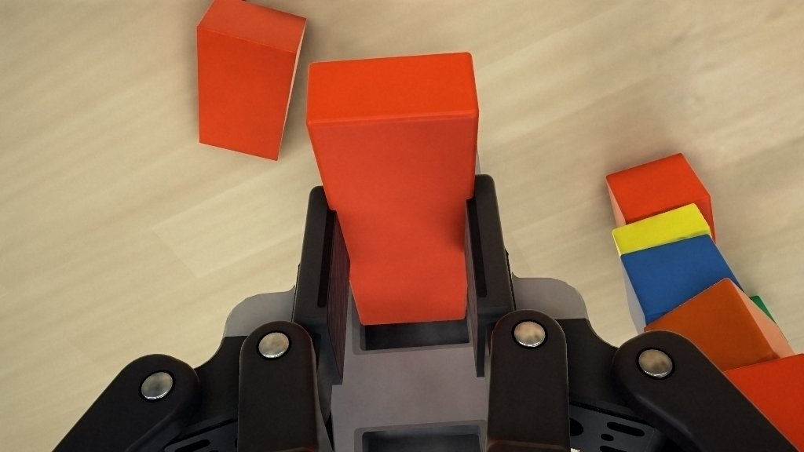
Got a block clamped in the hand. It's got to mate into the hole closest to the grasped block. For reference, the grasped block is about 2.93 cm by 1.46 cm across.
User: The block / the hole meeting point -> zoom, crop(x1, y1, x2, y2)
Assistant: crop(260, 10, 610, 360)
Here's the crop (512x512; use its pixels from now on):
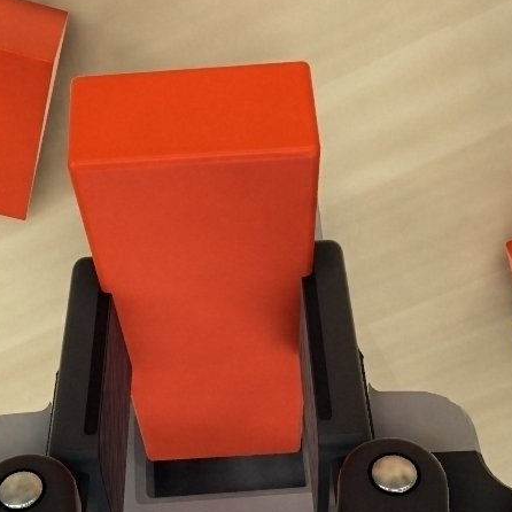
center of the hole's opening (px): (225, 451)
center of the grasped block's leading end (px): (222, 423)
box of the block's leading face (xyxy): [147, 385, 300, 462]
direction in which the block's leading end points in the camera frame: [0.05, 0.51, 0.86]
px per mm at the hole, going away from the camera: 4.8
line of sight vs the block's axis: 25°
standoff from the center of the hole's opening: 4.3 mm

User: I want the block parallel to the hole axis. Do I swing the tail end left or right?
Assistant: left

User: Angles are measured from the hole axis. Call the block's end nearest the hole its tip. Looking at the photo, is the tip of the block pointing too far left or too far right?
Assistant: It's pointing too far left.

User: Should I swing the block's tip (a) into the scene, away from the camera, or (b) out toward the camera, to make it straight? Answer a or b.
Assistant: a

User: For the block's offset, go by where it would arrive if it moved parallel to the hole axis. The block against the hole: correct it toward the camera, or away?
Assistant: toward the camera

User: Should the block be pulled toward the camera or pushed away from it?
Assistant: pulled
